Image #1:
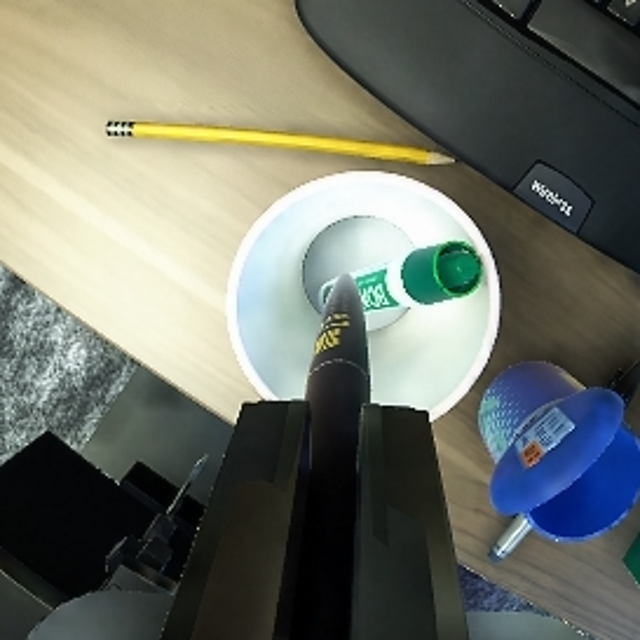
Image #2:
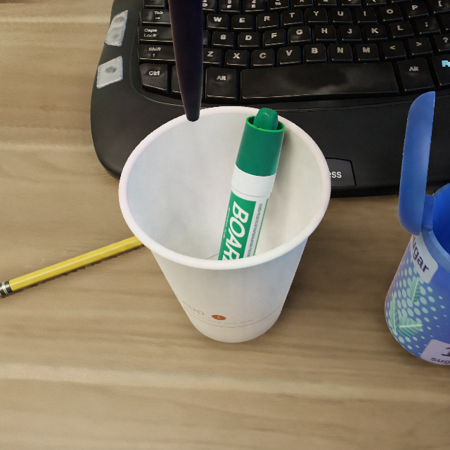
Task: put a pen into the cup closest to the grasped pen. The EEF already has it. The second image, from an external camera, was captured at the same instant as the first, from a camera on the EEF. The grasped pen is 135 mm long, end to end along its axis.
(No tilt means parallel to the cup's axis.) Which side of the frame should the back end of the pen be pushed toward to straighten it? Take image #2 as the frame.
Left

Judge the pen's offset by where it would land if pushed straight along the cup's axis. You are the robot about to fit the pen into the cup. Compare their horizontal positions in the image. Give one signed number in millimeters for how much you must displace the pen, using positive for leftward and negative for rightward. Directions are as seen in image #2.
-10 mm

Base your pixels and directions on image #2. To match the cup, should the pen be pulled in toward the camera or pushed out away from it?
Pulled in

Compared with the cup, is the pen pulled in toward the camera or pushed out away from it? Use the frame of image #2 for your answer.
Pushed out

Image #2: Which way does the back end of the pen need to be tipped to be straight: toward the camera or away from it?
The back end needs to be tipped away from the camera.
